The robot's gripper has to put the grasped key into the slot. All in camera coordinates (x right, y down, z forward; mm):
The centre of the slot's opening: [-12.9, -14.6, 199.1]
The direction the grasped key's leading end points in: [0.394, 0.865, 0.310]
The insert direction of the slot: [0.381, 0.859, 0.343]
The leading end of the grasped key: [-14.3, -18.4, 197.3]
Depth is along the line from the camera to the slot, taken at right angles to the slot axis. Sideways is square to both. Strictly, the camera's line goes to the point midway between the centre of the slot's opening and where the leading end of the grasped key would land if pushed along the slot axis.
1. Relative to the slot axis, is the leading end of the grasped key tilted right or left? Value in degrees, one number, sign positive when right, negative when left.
0.5

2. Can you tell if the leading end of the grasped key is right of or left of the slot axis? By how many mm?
Right, 0.3 mm

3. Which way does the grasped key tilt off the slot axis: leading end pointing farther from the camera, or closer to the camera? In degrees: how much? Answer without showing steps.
Closer, 2.0°
